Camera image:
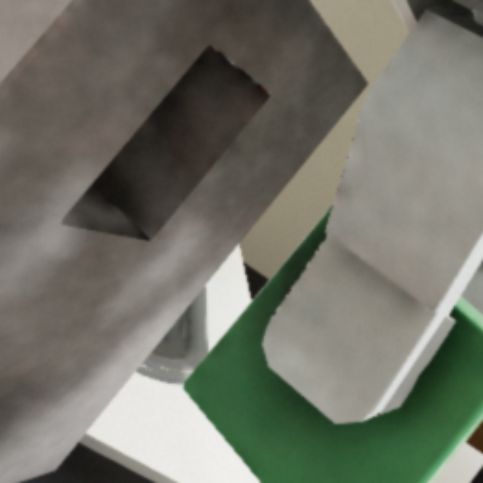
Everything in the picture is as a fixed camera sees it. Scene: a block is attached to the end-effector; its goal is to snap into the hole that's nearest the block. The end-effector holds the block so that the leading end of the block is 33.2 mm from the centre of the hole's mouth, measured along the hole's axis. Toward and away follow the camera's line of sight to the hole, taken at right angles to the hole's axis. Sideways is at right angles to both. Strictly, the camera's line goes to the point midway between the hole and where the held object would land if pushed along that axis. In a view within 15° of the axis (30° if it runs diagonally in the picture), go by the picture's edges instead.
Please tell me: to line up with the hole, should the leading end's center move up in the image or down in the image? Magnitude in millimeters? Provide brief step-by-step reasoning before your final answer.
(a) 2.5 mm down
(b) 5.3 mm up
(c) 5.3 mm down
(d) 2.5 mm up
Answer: Leading end at (290, 296), hole at (177, 151)
Gap along the axis ≈ 33.2 mm
Pushed straight in, it lands at (169, 183)
Its miss has a component of 29.3 px down in the image
Scale that way ≈ 5.48 px/mm
Offset = 29.3 / 5.48 = 5.3 mm
=> b
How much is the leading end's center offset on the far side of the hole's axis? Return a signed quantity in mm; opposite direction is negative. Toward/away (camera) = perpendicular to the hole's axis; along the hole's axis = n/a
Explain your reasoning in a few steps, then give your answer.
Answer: Leading end at (290, 296), hole at (177, 151)
Gap along the axis ≈ 33.2 mm
Pushed straight in, it lands at (169, 183)
Its miss has a component of 16.7 px away from the camera
Scale that way ≈ 2.84 px/mm
Offset = 16.7 / 2.84 = 5.9 mm
=> 5.9
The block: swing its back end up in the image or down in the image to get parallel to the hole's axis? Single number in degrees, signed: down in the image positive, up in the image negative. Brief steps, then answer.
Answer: Leading end at (290, 296)
30 mm back along its center line: (417, 423)
If it were straight, that would be at (422, 418)
The difference has a component of 7.0 px down in the image
At about 6.6 px/mm, that's 7.0 / 6.6 = 1.1 mm
Its back end leans asin(1.1 / 30) = 2° that way, so its leading end points up in the image
=> -2
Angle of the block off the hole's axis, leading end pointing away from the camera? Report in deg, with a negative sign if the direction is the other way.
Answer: 3
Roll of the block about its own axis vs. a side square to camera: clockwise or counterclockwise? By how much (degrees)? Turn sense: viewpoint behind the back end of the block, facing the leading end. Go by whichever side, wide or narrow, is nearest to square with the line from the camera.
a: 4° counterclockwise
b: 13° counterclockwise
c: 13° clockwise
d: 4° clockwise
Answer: b
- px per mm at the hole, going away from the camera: 2.9
